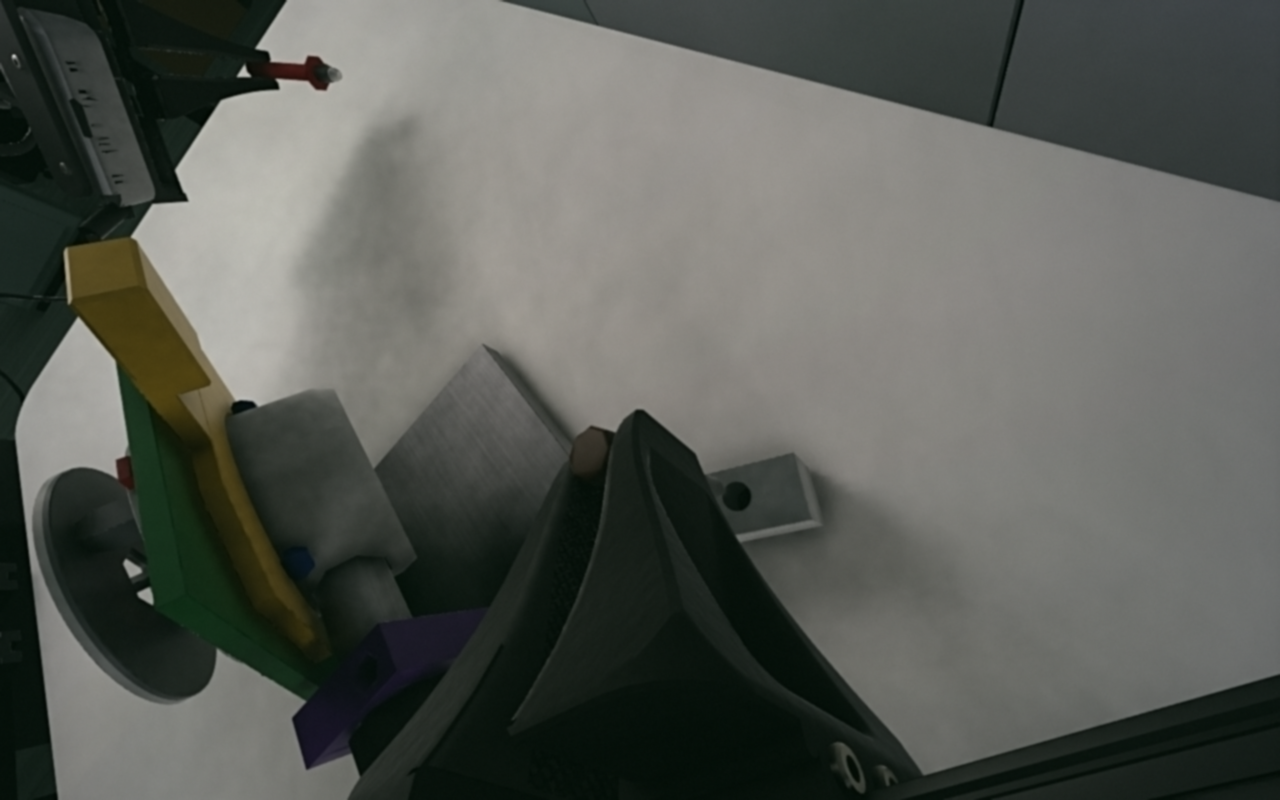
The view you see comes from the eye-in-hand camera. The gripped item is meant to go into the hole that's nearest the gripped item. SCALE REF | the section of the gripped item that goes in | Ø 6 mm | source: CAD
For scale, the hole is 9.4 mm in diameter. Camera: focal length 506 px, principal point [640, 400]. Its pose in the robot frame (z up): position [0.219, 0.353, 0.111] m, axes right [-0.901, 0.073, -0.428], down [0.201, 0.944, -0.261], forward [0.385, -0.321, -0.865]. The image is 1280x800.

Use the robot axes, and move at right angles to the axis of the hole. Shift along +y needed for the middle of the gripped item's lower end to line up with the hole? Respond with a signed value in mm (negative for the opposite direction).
0.9
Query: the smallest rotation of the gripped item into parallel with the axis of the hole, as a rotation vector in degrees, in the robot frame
[-3, -12, 0]
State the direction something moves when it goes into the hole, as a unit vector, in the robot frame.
[0.00, 0.00, -1.00]
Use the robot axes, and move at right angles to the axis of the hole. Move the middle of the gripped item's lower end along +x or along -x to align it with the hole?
-x
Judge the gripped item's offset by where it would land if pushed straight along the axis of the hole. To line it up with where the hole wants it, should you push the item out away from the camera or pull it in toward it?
Pull in
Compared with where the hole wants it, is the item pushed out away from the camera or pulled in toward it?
Pushed out
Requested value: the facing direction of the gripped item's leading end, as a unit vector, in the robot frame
[-0.21, 0.06, -0.98]
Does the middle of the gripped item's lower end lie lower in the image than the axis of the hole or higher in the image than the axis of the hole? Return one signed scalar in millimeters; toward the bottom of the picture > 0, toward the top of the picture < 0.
-0.2
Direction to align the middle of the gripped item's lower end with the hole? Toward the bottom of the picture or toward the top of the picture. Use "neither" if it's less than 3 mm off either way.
neither
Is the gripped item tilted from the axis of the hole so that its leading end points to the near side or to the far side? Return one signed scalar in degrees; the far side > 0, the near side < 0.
-12
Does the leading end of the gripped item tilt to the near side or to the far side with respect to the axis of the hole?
Near side
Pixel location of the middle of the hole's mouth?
[736, 496]
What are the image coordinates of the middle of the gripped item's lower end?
[722, 490]
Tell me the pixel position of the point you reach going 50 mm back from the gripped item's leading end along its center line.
[617, 461]
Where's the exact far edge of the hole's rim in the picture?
[722, 491]
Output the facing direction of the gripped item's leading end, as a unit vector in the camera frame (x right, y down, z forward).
[0.61, 0.27, 0.75]
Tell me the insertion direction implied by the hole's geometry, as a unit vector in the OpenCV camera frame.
[0.43, 0.26, 0.87]
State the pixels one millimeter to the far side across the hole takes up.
3.1
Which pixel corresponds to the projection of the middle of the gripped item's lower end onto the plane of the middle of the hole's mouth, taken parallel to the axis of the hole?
[732, 493]
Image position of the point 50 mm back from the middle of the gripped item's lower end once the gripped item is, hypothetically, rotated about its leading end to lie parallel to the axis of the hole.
[657, 466]
